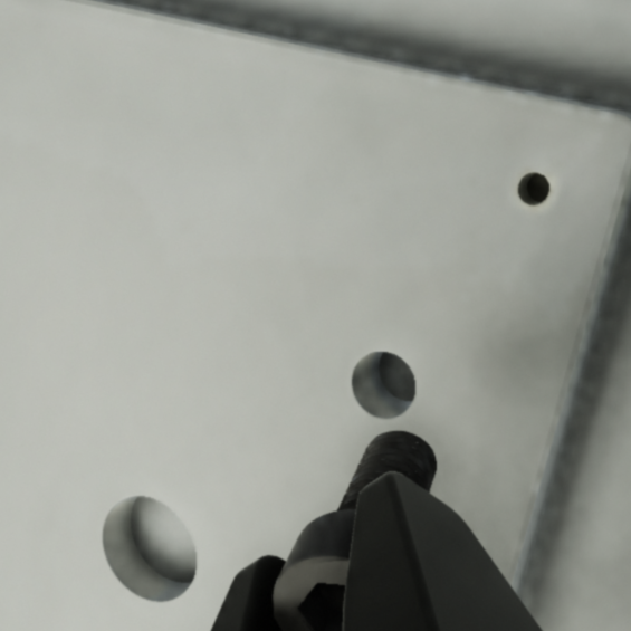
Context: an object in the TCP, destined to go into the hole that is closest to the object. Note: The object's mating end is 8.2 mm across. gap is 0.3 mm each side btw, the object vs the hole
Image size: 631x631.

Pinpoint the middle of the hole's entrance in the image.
(383, 385)
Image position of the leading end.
(401, 460)
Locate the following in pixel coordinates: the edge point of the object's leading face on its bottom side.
(402, 491)
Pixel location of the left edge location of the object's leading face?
(365, 458)
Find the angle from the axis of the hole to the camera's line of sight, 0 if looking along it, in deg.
26
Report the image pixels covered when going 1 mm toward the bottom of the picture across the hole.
7.4
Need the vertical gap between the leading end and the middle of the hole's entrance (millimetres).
18
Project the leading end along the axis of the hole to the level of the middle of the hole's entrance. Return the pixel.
(452, 420)
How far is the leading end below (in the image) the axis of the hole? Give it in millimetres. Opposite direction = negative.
4
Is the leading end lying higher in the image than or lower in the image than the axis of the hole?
Lower
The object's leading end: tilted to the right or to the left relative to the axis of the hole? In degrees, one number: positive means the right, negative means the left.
-9
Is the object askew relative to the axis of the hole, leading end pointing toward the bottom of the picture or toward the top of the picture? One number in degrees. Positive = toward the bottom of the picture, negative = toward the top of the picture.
-13
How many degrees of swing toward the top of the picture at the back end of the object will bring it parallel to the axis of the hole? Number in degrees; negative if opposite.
13
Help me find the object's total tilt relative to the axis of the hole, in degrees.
16
